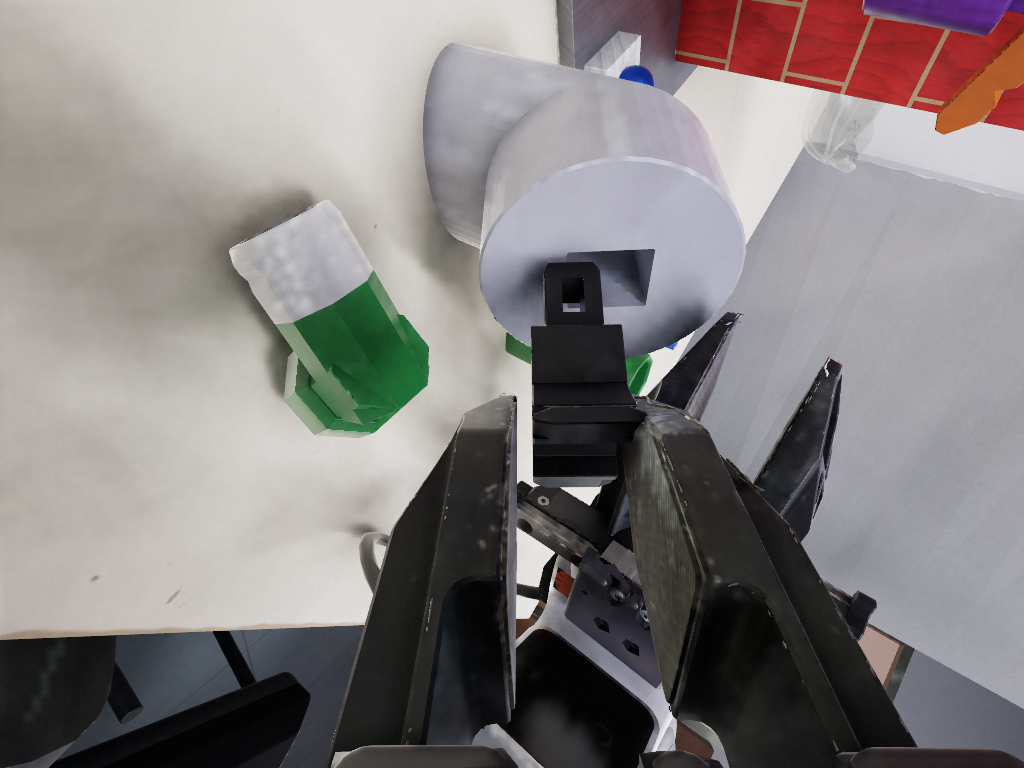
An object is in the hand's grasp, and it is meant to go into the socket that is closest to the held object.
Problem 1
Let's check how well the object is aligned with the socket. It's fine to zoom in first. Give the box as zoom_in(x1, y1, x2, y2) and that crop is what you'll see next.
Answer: zoom_in(310, 140, 750, 580)
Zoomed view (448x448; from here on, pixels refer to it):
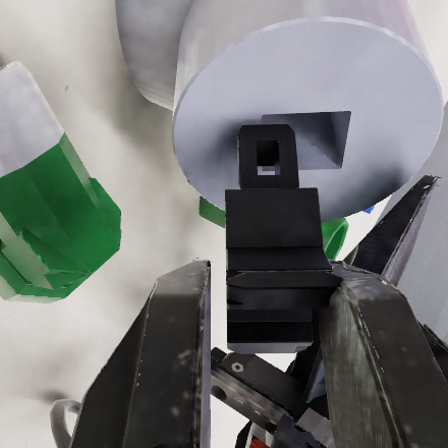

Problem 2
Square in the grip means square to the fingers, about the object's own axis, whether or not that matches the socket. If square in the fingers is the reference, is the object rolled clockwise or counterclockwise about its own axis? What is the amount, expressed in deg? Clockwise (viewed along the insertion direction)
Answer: Counterclockwise, 1 degree

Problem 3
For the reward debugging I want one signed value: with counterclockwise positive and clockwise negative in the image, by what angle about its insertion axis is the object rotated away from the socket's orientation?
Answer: -2°

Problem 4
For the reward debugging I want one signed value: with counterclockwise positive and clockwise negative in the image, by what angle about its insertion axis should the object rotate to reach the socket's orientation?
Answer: 2°

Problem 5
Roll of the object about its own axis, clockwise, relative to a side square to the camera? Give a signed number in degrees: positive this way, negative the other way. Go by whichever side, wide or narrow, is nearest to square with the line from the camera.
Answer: 5

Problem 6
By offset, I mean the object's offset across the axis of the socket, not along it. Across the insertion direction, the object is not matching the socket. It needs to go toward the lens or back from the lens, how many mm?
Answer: Back from the lens, 5 mm.

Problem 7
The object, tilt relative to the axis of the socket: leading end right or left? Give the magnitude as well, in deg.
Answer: Right, 1 degree

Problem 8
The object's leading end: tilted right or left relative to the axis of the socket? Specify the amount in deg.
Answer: Right, 1 degree

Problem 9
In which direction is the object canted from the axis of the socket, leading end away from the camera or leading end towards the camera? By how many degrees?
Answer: Towards, 13 degrees
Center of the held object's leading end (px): [264, 134]
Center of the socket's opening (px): [303, 143]
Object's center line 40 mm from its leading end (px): [273, 308]
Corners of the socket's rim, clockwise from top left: [261, 114], [351, 110], [341, 168], [260, 171]
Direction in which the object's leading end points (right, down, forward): [0.00, -0.92, 0.40]
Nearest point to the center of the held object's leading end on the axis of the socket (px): [304, 148]
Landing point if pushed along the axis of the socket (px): [264, 129]
